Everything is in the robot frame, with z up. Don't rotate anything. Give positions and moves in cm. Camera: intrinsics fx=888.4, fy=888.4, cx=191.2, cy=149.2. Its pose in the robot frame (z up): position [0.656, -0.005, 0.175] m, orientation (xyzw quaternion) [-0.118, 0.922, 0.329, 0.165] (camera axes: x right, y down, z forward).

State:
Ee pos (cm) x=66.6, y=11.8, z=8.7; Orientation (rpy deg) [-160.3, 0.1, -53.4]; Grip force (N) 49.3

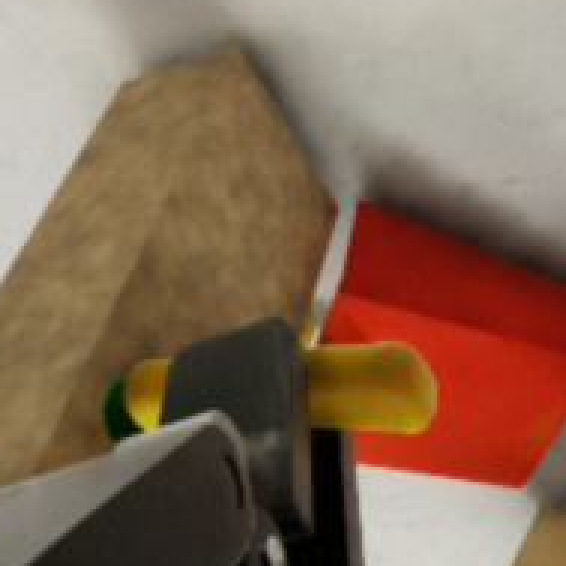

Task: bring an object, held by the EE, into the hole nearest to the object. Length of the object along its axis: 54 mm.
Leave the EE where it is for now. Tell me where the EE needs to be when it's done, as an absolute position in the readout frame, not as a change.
x=66.6, y=11.8, z=8.7
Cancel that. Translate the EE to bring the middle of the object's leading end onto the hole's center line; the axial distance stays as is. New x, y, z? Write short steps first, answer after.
Now at x=66.6, y=11.8, z=8.7
Move by x=-0.1, y=0.1, z=0.3
x: 66.6 - 0.1 = 66.5
y: 11.8 + 0.1 = 11.9
z: 8.7 + 0.3 = 9.0
Answer: x=66.5, y=11.9, z=9.0
